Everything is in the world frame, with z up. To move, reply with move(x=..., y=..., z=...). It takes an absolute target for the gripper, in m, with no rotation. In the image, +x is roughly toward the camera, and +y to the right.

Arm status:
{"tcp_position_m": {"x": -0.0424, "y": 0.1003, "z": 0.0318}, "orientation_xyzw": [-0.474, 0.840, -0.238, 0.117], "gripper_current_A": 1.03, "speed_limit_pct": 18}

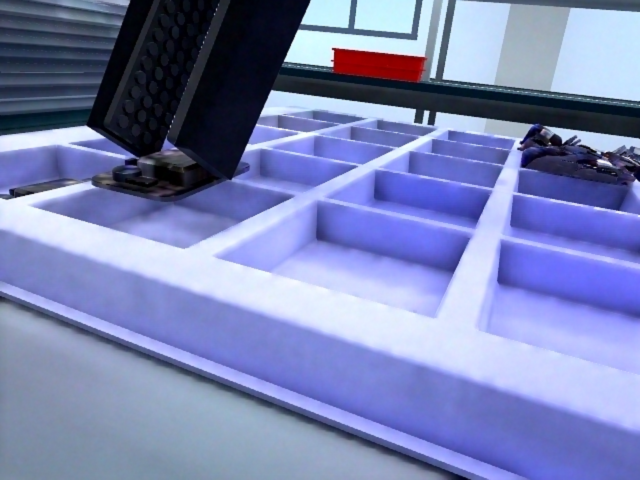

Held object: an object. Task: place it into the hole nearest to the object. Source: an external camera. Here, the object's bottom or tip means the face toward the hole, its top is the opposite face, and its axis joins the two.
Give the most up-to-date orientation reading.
[-0.474, 0.840, -0.238, 0.117]
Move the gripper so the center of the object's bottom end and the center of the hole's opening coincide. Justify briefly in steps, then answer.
Now at {"x": -0.0424, "y": 0.1003, "z": 0.0318}
Move by {"x": 0.0002, "y": -0.0001, "z": -0.0068}
x: -0.0424 + 0.0002 = -0.0422
y: 0.1003 - 0.0001 = 0.1002
z: 0.0318 - 0.0068 = 0.0250
Answer: move(x=-0.0422, y=0.1002, z=0.0250)
